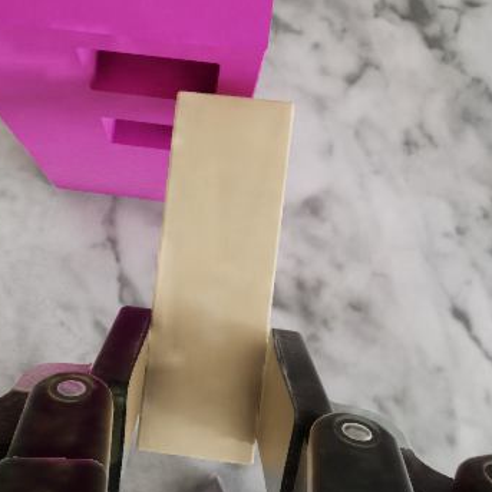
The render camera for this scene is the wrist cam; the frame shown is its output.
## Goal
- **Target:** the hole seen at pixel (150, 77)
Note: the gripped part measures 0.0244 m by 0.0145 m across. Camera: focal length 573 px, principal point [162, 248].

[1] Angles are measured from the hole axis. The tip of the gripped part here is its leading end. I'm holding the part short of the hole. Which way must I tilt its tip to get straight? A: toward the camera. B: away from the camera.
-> B
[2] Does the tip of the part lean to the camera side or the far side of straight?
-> It leans to the camera side, by 9°.
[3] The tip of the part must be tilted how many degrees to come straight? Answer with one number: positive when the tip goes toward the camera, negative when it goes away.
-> -9°
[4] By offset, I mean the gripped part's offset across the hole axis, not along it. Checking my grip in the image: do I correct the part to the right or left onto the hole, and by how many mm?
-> Left, 19.0 mm
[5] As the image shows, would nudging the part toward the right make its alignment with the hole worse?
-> Yes
